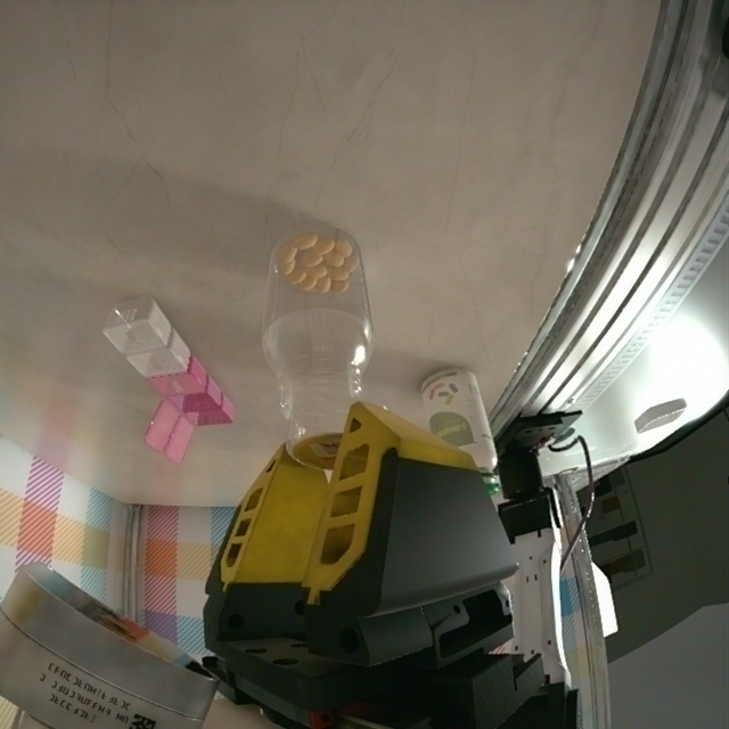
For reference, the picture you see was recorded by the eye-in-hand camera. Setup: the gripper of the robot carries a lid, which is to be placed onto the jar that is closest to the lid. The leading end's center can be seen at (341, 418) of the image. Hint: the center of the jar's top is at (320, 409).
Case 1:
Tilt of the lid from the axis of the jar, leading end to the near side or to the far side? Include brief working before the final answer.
If it were straight, the lid would be seen about 65° from end-on
It's seen about 62° from end-on
Its tail end leans 65 - 62 = 3° to the near side, so its leading end points to the far side
Answer: far side

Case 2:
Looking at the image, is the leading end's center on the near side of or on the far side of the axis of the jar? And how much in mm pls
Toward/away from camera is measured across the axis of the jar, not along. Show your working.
Leading end at (341, 418), jar at (320, 409)
Gap along the axis ≈ 6.1 mm
Pushed straight on, it lands at (340, 404)
Its miss has a component of 3.5 px to the near side
Scale that way ≈ 1.17 px/mm
Offset = 3.5 / 1.17 = 3.0 mm
Answer: 3.0 mm to the near side

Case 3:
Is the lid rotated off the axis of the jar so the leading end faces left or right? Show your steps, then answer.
Leading end at (341, 418)
10 mm back along its center line: (339, 442)
If it were straight, that would be at (343, 443)
The difference has a component of 3.5 px left
At about 2.72 px/mm, that's 3.5 / 2.72 = 1.3 mm
Its tail end leans asin(1.3 / 10) = 7° that way, so its leading end points right
Answer: right

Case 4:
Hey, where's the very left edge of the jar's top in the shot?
(278, 411)

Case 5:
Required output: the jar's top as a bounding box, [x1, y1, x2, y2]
[278, 387, 362, 426]

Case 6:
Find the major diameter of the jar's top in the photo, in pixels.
84

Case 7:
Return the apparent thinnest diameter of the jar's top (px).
39

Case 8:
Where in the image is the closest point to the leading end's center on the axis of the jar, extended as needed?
(321, 423)
